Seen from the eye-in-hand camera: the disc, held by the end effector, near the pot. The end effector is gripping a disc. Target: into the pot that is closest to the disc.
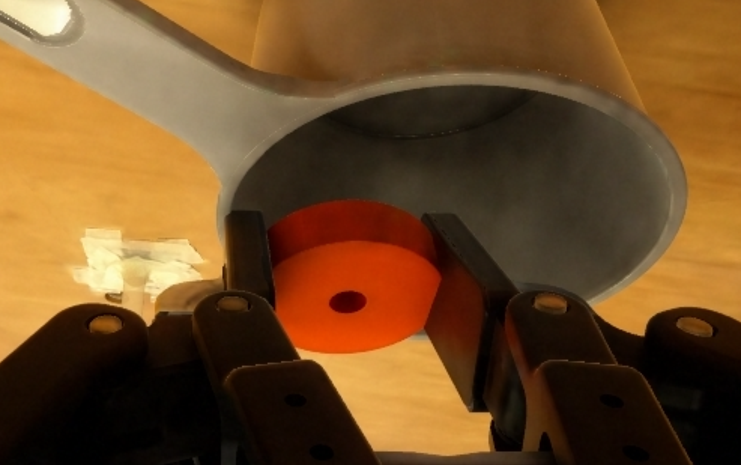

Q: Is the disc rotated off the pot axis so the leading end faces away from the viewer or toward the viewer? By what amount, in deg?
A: away, 4°

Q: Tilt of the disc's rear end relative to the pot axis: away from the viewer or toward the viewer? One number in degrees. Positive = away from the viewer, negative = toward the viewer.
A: -4
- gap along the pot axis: 3.1 mm

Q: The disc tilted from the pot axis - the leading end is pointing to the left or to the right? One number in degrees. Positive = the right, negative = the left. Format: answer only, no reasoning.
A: -6

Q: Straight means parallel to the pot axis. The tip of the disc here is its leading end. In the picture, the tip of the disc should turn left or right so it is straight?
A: right
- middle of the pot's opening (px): (438, 234)
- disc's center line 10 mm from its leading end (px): (348, 302)

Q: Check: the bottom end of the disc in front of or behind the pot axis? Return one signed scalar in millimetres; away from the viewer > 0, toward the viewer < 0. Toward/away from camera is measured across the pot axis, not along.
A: 3.3

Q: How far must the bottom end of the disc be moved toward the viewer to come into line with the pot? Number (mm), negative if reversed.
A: 3.3
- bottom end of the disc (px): (342, 261)
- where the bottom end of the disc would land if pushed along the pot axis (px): (342, 248)
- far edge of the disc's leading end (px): (349, 313)
